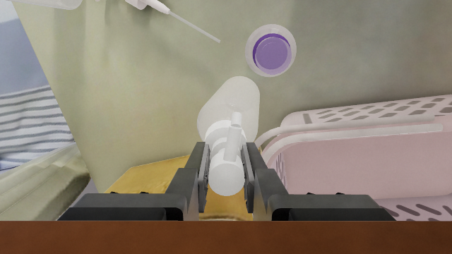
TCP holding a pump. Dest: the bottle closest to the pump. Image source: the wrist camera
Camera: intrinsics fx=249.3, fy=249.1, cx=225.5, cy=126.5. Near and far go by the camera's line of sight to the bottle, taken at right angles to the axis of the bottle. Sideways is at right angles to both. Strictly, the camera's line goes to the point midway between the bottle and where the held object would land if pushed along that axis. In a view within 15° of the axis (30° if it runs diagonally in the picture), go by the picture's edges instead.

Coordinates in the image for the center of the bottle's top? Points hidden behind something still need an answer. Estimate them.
[224, 132]
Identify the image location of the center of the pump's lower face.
[225, 139]
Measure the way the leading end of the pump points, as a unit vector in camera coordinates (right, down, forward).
[-0.02, -0.26, 0.96]
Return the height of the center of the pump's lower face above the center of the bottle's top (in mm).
18.2 mm
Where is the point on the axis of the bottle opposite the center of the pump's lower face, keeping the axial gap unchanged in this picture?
[220, 142]
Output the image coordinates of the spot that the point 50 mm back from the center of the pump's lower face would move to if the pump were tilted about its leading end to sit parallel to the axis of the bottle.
[208, 182]
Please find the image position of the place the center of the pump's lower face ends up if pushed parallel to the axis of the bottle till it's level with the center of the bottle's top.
[229, 129]
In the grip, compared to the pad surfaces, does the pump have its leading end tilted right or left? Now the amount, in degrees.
Left, 1 degree
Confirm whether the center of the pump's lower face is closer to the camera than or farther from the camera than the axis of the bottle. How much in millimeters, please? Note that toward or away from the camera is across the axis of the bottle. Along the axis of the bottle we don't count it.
Closer, 3.5 mm
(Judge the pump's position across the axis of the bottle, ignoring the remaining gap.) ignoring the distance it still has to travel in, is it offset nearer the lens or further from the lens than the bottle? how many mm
nearer the lens, 3.5 mm
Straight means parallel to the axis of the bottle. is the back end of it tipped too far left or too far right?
right
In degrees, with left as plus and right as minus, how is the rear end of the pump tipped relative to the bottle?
-7°
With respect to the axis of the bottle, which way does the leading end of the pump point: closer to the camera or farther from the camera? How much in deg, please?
Farther, 7 degrees
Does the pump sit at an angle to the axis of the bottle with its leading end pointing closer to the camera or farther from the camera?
Farther
